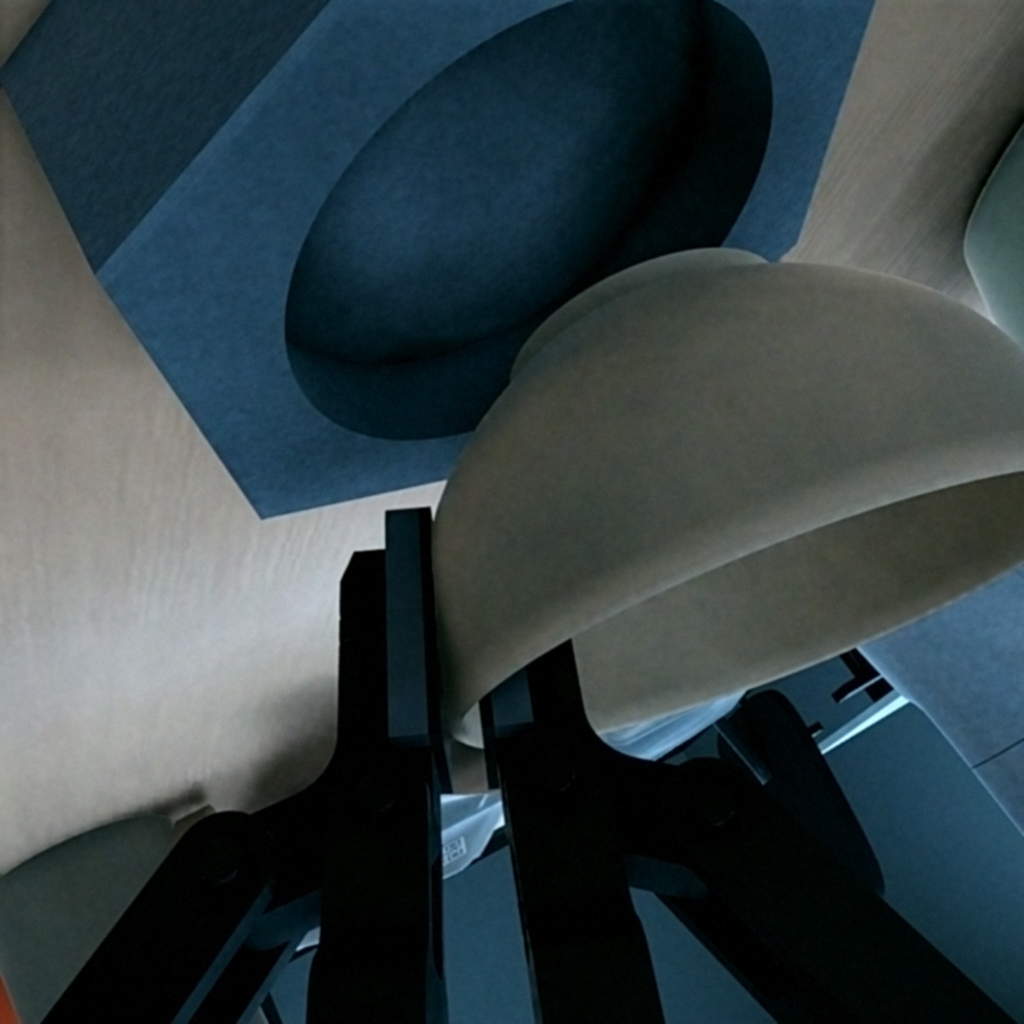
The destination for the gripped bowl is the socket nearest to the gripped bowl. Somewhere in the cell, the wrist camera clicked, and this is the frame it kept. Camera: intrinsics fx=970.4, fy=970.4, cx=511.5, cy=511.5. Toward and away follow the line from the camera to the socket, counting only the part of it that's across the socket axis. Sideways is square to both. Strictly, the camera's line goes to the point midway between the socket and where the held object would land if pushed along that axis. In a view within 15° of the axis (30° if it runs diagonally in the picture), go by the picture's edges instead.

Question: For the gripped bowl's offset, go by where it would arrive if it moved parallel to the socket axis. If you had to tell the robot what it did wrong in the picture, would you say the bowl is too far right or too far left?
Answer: I'd say it's too far right.
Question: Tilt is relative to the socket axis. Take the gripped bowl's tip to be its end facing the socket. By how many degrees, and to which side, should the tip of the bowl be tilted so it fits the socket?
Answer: 12° to the left
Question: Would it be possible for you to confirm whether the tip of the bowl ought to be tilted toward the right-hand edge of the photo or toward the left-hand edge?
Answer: It ought to be tilted toward the left-hand edge.
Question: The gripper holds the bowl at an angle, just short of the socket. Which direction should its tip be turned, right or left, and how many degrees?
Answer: Left, 12 degrees
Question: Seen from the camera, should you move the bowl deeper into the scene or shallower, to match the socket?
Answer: Shallower
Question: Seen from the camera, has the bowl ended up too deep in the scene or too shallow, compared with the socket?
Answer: Too deep
